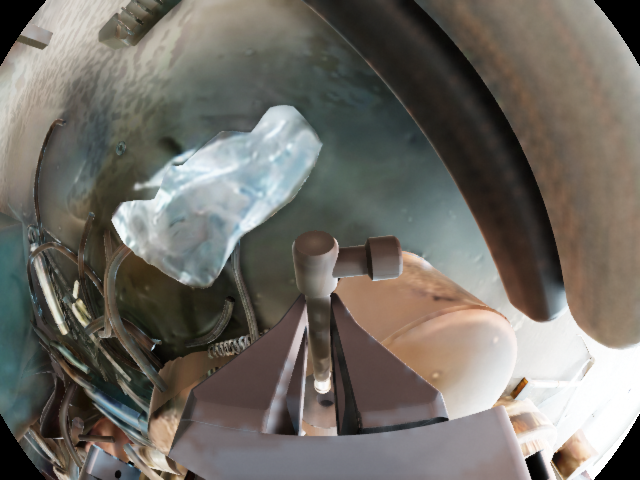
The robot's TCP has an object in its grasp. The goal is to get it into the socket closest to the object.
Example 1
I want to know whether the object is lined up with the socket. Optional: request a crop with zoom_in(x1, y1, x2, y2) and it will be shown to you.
zoom_in(280, 320, 380, 420)
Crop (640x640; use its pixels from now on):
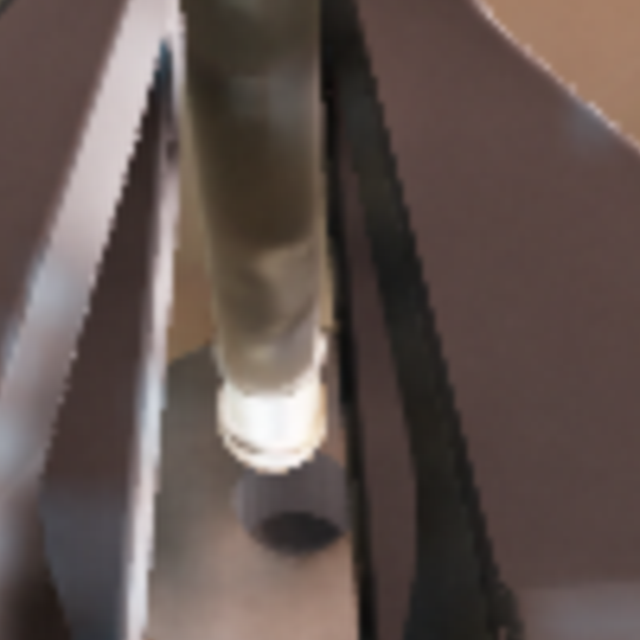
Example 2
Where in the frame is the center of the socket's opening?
[296, 500]
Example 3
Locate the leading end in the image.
[273, 426]
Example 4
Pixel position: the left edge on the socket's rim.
[234, 501]
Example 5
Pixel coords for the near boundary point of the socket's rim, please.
[297, 554]
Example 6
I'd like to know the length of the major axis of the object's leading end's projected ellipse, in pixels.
101
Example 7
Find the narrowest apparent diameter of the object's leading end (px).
91
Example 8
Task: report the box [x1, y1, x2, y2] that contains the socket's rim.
[234, 447, 358, 554]
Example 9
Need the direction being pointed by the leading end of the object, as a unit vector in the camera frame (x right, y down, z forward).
[0.03, 0.78, 0.63]
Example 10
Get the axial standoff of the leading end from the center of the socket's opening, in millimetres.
25.3
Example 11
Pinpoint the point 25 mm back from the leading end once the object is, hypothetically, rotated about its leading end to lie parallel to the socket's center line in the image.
[271, 337]
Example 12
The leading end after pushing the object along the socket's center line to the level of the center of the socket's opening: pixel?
[275, 500]
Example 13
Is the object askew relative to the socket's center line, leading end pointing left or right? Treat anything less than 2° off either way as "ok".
ok
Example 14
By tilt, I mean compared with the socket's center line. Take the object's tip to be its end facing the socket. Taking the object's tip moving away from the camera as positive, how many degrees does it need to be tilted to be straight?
-9°
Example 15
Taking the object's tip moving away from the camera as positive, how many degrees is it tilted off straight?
9°
